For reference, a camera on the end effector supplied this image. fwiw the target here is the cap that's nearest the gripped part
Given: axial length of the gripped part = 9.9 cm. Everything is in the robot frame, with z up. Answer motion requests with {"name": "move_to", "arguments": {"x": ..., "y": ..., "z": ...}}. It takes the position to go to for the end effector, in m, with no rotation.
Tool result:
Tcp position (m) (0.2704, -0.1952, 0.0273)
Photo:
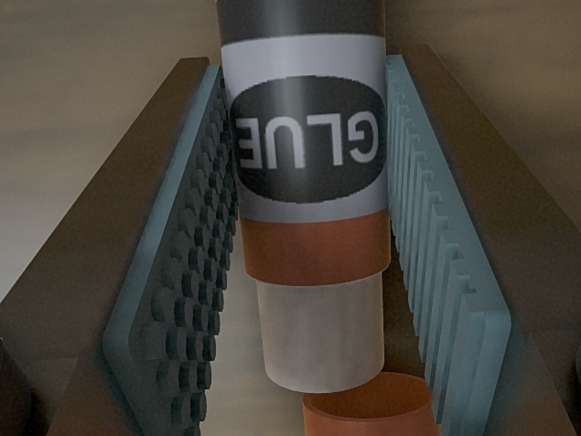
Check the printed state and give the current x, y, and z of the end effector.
(0.2704, -0.1952, 0.0273)
